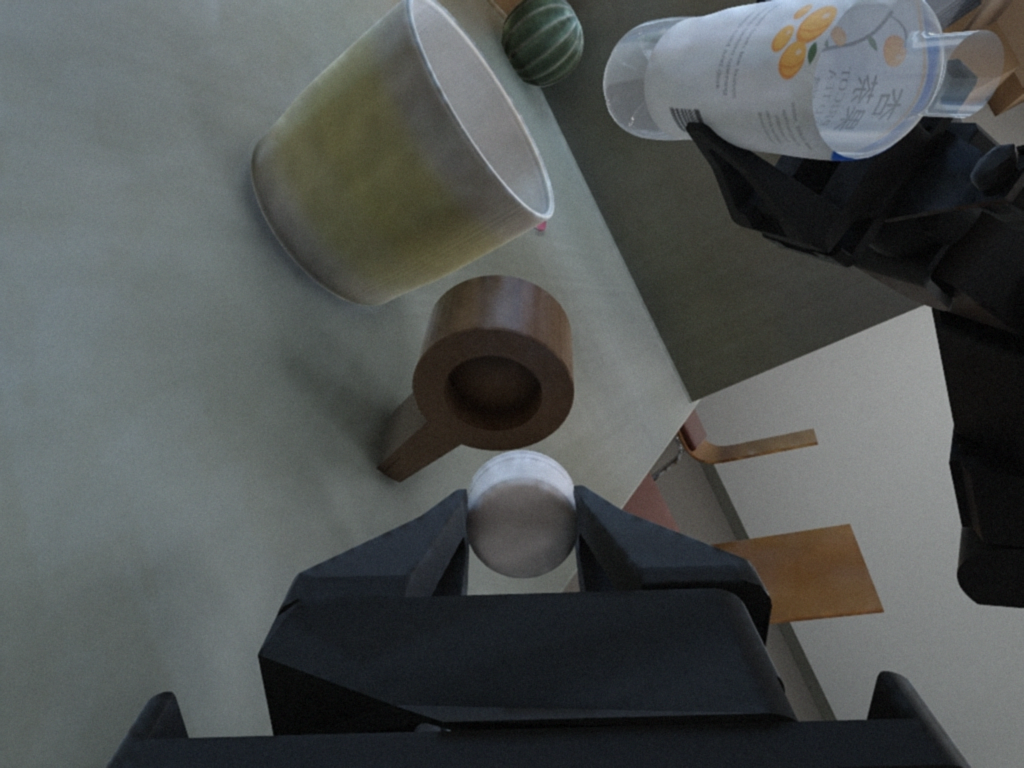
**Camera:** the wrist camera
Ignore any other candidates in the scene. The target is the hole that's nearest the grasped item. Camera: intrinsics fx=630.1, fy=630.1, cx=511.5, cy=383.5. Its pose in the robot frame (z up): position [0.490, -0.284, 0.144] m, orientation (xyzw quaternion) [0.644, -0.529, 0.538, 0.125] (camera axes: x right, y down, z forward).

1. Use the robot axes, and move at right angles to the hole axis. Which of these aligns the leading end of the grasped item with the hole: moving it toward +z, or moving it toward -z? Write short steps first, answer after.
Move to the right ≈ -11.3 mm, along [-0.20, -0.58, 0.79]
Move further from the camera ≈ -7.2 mm, along [-0.26, -0.75, -0.61]
z: -11.3 × 0.79 + -7.2 × -0.61 = -4.5 mm
Final answer: -z
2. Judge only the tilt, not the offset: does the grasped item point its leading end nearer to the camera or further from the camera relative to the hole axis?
further
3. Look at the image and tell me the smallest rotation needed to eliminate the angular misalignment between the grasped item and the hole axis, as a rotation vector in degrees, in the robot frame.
[-5, -16, 20]
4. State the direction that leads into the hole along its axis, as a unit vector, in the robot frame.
[0.94, -0.33, 0.00]
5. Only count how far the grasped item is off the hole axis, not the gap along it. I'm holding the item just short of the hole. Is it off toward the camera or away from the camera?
It's off away from the camera.
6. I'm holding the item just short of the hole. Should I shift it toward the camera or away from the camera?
I should shift it toward the camera.
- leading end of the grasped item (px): (521, 501)
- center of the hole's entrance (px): (492, 395)
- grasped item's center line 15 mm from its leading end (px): (522, 525)
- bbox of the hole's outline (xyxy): [443, 355, 542, 430]
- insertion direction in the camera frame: [0.05, -0.64, 0.77]
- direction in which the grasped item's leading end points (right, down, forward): [0.00, -0.24, 0.97]
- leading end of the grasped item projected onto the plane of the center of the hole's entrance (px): (525, 414)
